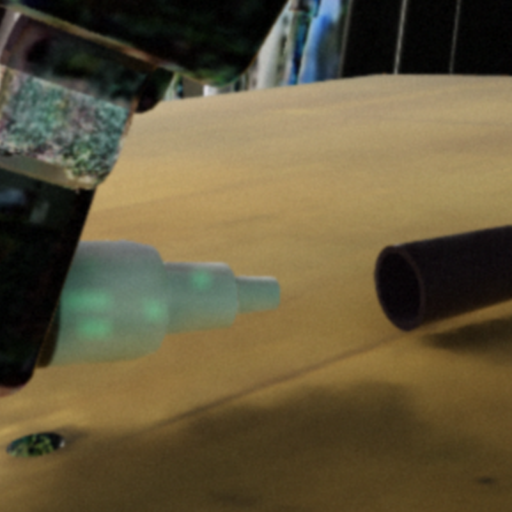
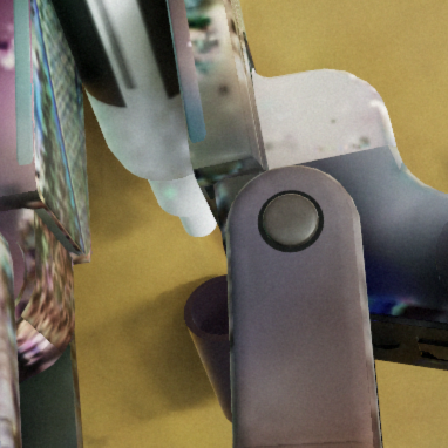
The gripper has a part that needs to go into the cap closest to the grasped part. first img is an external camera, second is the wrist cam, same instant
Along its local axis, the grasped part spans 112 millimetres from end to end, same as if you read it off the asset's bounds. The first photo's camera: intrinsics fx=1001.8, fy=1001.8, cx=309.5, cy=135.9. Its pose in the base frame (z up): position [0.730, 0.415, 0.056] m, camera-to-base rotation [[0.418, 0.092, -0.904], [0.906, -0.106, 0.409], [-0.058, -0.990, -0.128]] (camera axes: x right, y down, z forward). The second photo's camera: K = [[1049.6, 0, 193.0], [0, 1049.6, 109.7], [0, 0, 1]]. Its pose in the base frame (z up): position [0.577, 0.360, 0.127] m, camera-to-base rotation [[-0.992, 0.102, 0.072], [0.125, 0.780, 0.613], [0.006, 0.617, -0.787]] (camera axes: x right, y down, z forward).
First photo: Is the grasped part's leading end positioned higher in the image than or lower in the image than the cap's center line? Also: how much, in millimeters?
higher, 4 mm
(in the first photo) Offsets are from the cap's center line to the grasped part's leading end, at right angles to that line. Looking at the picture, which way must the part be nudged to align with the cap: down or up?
Down
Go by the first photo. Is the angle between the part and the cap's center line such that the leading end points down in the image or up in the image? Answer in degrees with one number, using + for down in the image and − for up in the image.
9
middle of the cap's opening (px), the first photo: [399, 288]
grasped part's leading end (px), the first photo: [273, 293]
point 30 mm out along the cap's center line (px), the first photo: [238, 326]
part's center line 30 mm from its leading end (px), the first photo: [83, 302]
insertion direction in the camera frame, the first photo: [0.86, -0.12, 0.50]
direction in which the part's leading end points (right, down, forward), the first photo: [0.87, 0.04, 0.49]
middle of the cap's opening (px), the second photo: [225, 306]
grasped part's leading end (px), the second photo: [200, 223]
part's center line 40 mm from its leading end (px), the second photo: [136, 32]
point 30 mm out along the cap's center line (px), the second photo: [182, 176]
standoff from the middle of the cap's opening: 23 mm
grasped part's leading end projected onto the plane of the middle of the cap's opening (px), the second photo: [232, 321]
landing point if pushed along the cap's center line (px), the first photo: [394, 266]
